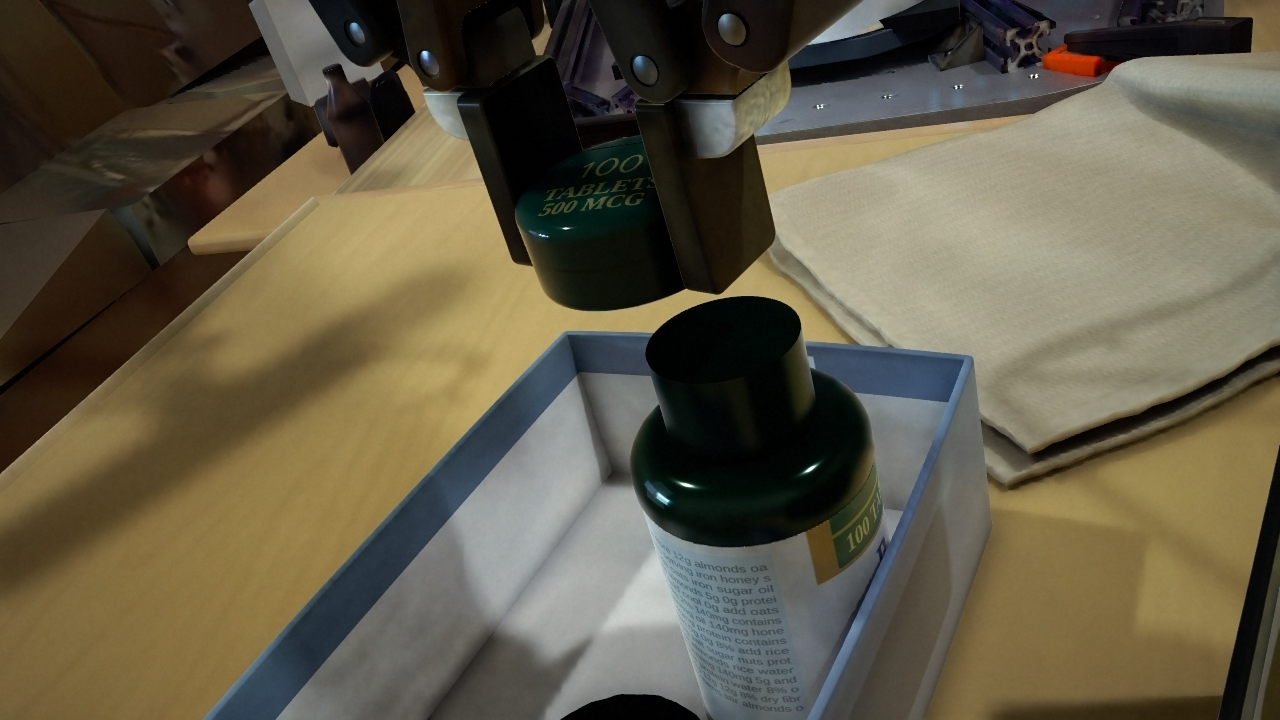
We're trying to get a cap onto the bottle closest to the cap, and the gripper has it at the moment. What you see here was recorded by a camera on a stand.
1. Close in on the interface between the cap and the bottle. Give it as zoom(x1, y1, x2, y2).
zoom(520, 30, 930, 440)
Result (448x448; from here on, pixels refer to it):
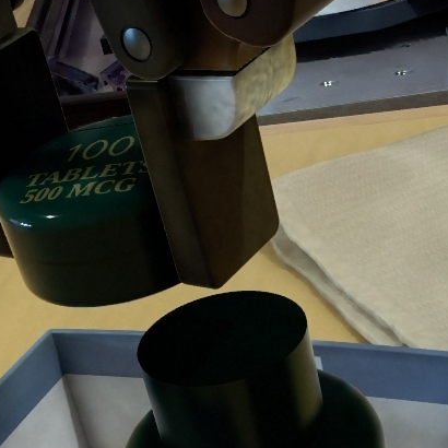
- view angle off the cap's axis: 63 deg
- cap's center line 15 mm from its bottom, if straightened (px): (107, 173)
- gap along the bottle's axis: 0.016 m
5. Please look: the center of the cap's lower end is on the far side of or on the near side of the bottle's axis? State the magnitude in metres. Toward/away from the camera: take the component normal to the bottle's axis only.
far side, 0.010 m
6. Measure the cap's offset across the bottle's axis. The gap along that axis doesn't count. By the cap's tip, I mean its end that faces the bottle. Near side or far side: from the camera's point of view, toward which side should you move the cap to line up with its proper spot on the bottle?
Near side
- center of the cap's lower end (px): (128, 248)
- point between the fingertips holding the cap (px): (132, 249)
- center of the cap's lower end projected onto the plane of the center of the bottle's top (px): (150, 325)
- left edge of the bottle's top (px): (136, 358)
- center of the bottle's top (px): (220, 336)
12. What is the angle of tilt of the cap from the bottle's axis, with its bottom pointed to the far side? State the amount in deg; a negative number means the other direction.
1
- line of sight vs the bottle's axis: 59 deg
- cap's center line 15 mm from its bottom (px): (105, 174)
